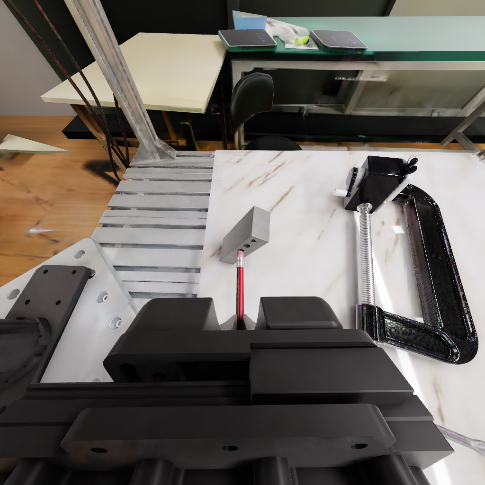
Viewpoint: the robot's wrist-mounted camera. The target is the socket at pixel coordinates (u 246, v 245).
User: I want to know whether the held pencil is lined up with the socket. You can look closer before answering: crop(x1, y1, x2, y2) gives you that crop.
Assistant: crop(190, 200, 290, 300)
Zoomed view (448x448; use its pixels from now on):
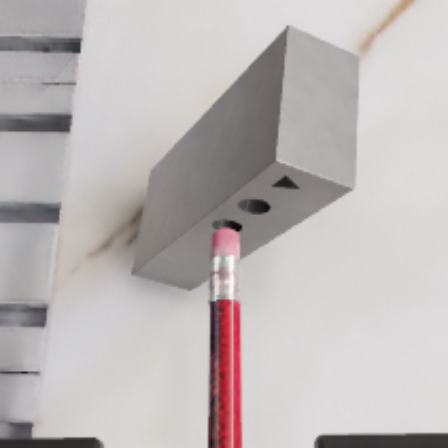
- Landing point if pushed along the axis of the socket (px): (230, 195)

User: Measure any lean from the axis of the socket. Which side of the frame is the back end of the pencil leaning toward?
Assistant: Right

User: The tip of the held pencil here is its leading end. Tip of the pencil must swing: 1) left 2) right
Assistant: 2
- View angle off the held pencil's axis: 63 deg
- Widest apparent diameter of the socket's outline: 33 px
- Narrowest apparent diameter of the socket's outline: 15 px

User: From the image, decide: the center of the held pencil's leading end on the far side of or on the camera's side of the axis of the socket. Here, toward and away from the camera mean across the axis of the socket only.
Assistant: Camera's side

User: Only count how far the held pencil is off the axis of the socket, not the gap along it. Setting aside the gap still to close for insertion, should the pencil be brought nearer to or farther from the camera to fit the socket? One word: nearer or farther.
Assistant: farther

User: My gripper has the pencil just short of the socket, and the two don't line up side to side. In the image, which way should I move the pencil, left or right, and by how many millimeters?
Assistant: Right, 6.7 mm

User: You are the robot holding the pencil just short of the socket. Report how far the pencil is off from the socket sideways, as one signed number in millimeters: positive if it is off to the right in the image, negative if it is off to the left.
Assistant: -6.7 mm
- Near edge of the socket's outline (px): (255, 199)
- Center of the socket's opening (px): (254, 206)
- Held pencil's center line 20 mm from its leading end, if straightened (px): (216, 308)

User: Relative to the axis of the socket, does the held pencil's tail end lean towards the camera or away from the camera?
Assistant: Towards

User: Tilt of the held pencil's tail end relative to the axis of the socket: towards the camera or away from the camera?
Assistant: Towards
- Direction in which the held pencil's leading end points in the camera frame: [-0.01, -0.86, 0.50]
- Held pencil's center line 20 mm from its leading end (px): (225, 307)
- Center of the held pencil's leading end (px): (225, 233)
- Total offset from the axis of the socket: 8.2 mm
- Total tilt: 7 deg
